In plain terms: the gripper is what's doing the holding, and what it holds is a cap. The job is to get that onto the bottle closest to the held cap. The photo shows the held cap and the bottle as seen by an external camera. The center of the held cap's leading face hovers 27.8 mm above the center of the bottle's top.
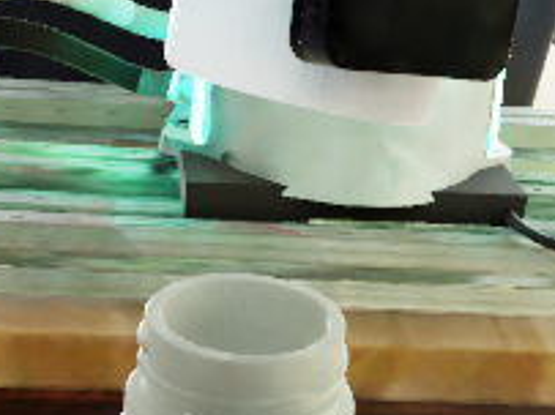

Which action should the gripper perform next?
Swing the cap's tail end 7.5 degrees left and 11.1 degrees towards the camera, pivoting on its bottom. Shift the cap 4.2 mm left. Then slide it straight on.
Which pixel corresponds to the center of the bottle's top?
(245, 314)
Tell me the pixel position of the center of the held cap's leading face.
(297, 94)
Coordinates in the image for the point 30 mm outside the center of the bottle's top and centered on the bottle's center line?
(262, 69)
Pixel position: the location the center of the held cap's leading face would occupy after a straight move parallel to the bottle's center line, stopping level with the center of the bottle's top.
(278, 318)
